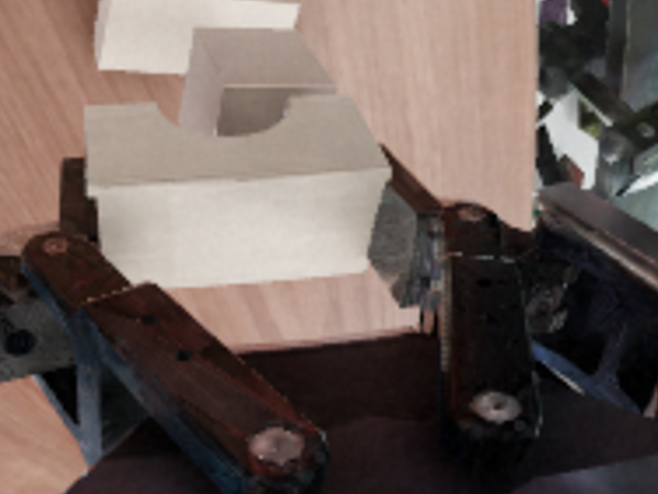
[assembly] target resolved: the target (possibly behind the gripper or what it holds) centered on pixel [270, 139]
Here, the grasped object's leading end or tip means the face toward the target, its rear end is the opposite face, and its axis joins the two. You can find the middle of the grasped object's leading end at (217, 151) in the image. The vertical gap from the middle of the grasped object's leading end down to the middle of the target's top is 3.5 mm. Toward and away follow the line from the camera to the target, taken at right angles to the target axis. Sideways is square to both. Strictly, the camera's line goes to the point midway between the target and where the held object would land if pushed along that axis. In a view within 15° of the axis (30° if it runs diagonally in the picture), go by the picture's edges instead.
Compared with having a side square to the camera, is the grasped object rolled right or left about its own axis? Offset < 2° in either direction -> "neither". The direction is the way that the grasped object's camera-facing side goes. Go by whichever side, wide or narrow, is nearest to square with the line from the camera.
right

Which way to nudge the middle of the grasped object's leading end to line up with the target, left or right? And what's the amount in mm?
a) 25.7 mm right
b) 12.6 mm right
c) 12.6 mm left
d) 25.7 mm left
b

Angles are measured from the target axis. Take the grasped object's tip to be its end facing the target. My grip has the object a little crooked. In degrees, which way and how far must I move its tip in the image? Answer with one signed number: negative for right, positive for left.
4.0°

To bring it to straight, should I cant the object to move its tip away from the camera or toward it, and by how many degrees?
Tip toward the camera, 4.0°

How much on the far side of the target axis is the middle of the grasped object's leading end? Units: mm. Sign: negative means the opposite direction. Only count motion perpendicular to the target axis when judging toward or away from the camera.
-6.9

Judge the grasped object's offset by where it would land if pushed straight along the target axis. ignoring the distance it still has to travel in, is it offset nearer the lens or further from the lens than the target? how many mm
nearer the lens, 6.9 mm

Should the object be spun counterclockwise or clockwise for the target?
Clockwise

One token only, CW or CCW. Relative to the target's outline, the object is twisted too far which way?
CCW

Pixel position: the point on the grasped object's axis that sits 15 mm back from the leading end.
(228, 192)

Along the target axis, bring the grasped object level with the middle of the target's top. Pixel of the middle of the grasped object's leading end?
(213, 142)
